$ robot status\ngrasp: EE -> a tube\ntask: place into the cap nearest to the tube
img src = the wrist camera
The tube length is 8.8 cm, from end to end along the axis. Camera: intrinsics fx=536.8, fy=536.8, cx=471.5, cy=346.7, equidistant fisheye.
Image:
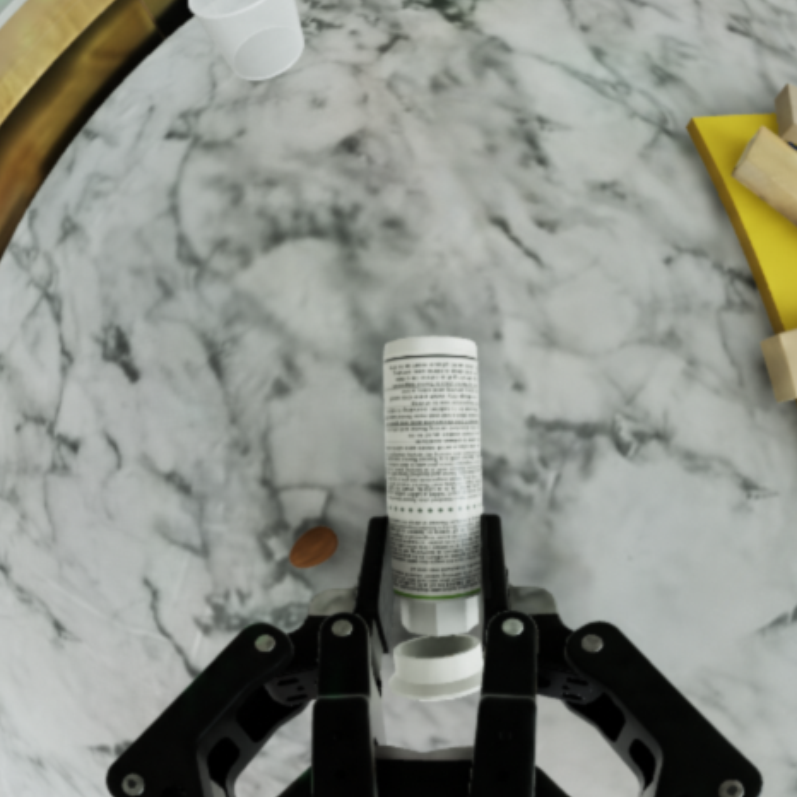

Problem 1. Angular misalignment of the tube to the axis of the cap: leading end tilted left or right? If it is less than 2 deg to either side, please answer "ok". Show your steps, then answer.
Leading end at (439, 623)
50 mm back along its center line: (433, 467)
If it were straight, that would be at (420, 468)
The difference has a component of 12.8 px right
At about 3.25 px/mm, that's 12.8 / 3.25 = 3.9 mm
Its tail end leans asin(3.9 / 50) = 4° that way, so its leading end points left
So: left

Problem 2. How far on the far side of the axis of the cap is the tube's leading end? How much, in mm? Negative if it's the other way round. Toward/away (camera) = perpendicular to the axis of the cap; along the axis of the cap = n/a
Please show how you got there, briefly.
Leading end at (439, 623), cap at (436, 646)
Gap along the axis ≈ 10.0 mm
Pushed straight in, it lands at (444, 652)
Its miss has a component of 7.7 px towards the camera
Scale that way ≈ 0.89 px/mm
Offset = 7.7 / 0.89 = 8.7 mm
So: -8.7

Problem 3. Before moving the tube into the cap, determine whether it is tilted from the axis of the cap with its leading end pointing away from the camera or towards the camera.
away
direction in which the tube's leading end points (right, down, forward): [0.03, 0.99, -0.16]
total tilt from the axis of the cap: 7 deg
